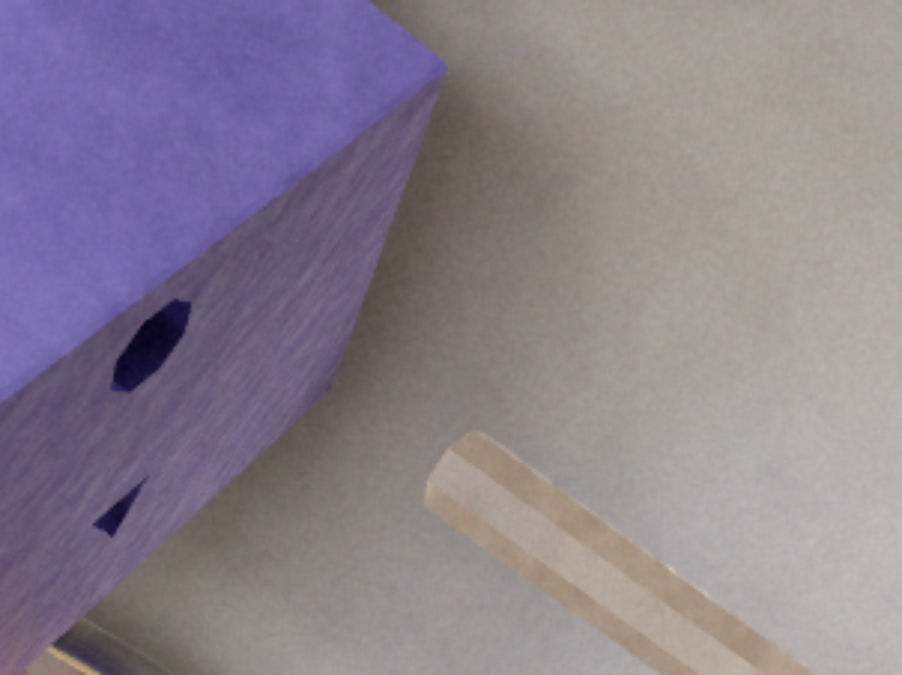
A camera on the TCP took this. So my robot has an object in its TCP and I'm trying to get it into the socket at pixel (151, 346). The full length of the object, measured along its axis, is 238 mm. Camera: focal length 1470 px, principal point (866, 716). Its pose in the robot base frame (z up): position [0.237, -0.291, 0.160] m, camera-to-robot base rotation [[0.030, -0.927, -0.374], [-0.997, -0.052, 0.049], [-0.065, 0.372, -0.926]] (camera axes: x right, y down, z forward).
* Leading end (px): (454, 469)
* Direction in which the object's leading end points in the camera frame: [-0.81, -0.58, 0.04]

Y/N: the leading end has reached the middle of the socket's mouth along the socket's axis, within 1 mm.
No
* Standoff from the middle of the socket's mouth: 24 mm
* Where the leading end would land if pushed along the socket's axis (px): (147, 242)

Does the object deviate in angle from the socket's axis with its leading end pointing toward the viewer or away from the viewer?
Away

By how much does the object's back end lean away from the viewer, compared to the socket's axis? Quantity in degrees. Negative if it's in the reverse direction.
-13

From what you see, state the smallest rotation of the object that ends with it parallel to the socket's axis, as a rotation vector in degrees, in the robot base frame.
[10, -7, -6]

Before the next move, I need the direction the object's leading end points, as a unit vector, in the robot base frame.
[0.50, 0.84, -0.20]

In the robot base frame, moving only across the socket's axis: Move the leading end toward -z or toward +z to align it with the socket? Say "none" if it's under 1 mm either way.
-z

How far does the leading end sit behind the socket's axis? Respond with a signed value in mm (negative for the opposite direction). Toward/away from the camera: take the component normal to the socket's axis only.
-13

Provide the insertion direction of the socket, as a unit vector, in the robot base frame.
[0.59, 0.81, 0.00]
